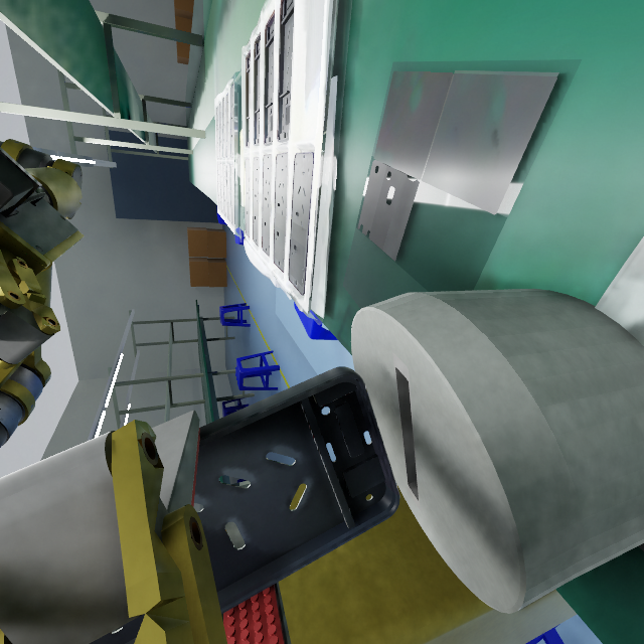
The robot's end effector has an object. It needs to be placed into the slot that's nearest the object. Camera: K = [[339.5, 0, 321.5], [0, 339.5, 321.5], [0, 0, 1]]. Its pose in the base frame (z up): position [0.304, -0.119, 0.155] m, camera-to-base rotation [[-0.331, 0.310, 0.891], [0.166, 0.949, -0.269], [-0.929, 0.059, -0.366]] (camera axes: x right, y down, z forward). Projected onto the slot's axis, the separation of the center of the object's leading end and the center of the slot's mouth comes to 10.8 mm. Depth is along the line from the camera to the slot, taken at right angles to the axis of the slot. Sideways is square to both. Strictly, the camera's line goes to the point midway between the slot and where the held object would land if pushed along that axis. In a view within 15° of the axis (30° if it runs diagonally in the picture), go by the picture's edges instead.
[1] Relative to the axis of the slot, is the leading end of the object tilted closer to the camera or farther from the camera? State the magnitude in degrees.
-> 0.8° farther
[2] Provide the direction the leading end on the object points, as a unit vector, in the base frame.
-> [-0.22, -0.26, -0.94]
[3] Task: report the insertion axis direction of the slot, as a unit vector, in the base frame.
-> [-0.24, -0.20, -0.95]
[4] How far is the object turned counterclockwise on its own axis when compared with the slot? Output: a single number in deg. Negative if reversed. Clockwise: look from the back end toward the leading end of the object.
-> +15.2
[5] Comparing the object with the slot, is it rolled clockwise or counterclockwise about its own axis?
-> counterclockwise
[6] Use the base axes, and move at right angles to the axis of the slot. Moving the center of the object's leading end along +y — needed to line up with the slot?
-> yes
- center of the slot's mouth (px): (408, 441)
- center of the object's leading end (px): (380, 437)
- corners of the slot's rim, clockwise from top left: (395, 366), (408, 380), (418, 502), (408, 485)
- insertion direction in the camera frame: [0.93, -0.32, 0.18]
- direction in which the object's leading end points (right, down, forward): [0.90, -0.37, 0.22]
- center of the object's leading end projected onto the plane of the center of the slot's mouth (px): (402, 428)
